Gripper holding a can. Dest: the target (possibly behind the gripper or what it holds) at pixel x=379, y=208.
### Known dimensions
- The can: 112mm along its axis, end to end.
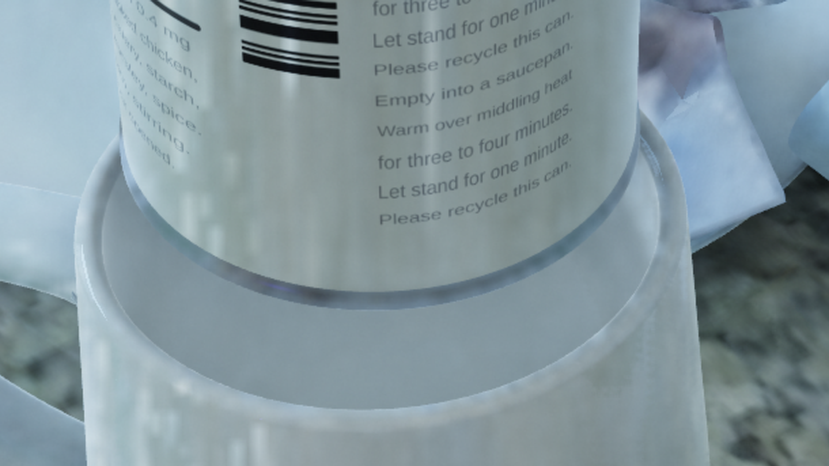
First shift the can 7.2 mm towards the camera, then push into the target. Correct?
Yes. It's already straight, so go ahead.
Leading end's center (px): [380, 132]
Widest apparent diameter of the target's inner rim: 565 px
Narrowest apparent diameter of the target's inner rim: 370 px
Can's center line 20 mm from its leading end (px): [376, 25]
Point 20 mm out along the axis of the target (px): [371, 102]
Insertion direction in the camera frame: [0.05, 0.73, 0.68]
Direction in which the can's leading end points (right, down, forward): [0.02, 0.72, 0.69]

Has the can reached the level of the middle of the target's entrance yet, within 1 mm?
No
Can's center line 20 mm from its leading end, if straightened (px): [372, 23]
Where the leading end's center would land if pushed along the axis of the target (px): [383, 176]
